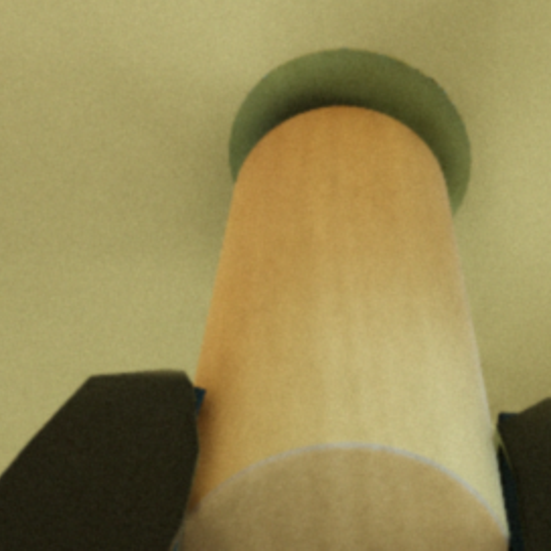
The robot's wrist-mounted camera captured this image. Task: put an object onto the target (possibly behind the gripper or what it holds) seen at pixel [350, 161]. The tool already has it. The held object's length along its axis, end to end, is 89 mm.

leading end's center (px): (341, 205)
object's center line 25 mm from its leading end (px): (341, 280)
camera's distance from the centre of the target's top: 20.8 cm
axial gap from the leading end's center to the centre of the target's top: 6.7 mm
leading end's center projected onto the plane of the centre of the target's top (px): (347, 183)
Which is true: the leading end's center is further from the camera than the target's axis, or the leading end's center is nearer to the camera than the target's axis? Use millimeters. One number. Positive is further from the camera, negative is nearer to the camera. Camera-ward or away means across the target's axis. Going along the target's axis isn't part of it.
+3.6
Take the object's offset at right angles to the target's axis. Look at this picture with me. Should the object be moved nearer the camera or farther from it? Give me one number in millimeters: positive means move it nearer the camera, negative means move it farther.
+3.6 mm
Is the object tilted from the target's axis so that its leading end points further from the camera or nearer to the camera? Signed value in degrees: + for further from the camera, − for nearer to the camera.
+9
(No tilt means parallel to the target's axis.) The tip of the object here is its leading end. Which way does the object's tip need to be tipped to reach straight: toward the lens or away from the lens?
Toward the lens, by 9°.
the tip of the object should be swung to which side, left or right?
right
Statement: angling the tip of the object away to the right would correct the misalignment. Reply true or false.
true
